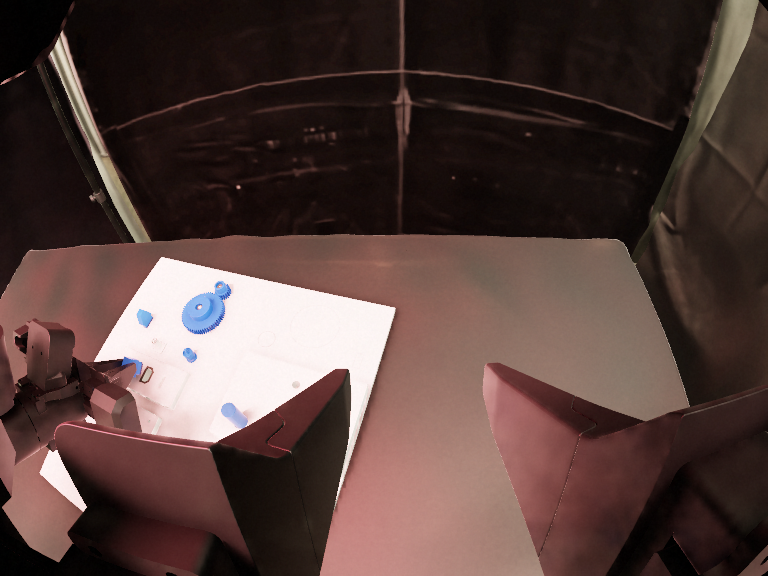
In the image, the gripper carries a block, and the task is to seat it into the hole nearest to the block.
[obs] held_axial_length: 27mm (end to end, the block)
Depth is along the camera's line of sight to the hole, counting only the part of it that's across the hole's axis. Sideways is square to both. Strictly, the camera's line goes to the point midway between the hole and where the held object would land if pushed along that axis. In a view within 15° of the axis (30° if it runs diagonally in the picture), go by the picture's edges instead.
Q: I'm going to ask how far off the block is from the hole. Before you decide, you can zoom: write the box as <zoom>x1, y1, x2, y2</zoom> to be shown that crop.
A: <zoom>80, 330, 180, 430</zoom>
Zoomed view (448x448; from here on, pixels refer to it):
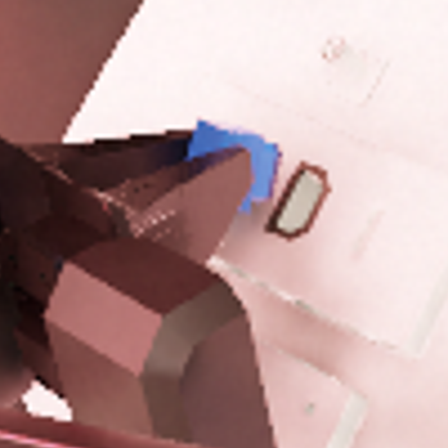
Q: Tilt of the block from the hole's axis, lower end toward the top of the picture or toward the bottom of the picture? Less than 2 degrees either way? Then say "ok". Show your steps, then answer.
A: Lower end at (267, 172)
10 mm back along its center line: (243, 168)
If it were straight, that would be at (249, 155)
The difference has a component of 13.6 px toward the bottom of the picture
At about 3.57 px/mm, that's 13.6 / 3.57 = 3.8 mm
Its tail end leans asin(3.8 / 10) = 22° that way, so its lower end points toward the top of the picture
Final answer: up
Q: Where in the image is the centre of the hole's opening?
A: (300, 202)
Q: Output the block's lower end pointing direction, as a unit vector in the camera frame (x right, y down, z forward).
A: [0.12, 0.27, 0.95]
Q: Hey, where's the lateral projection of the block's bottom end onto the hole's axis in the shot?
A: (266, 171)
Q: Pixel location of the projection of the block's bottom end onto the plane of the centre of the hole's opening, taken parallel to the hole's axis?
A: (301, 203)
